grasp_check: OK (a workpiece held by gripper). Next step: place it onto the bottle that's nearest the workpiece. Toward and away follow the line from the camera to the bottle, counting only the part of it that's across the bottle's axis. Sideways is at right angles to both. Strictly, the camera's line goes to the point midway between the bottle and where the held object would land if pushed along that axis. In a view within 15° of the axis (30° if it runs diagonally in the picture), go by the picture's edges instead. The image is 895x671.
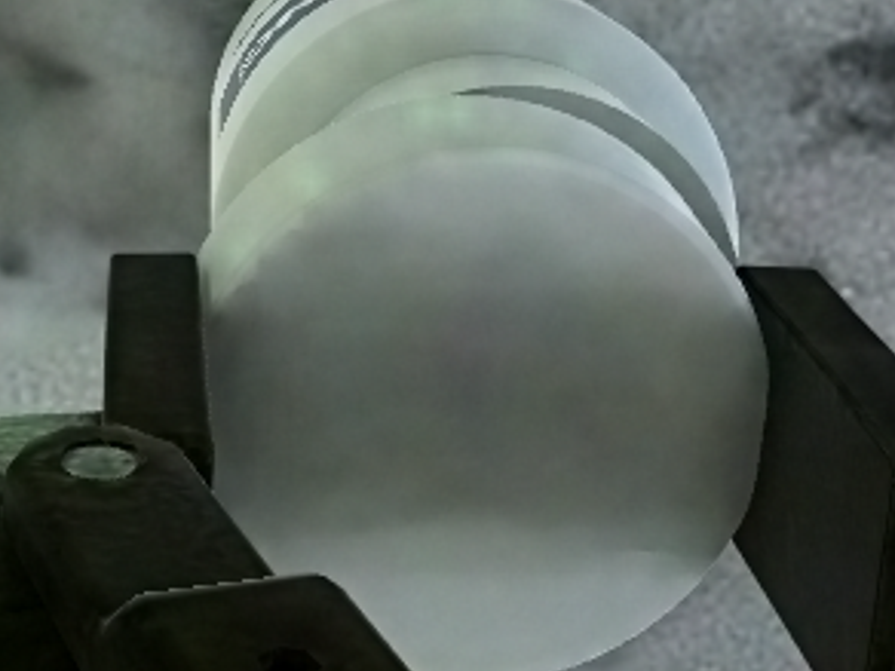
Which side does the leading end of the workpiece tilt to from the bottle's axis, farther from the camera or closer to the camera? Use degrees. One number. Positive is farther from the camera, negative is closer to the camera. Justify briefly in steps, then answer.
If it were straight, the workpiece would be seen about 18° from end-on
It's seen about 26° from end-on
Its tail end leans 26 - 18 = 8° farther from the camera, so its leading end points closer to the camera
Answer: -8
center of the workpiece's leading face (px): x=449, y=359
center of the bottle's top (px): x=510, y=313
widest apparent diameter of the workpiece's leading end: 560 px
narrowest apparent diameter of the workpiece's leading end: 505 px
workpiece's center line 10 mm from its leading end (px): x=469, y=412
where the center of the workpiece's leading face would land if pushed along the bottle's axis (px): x=438, y=331
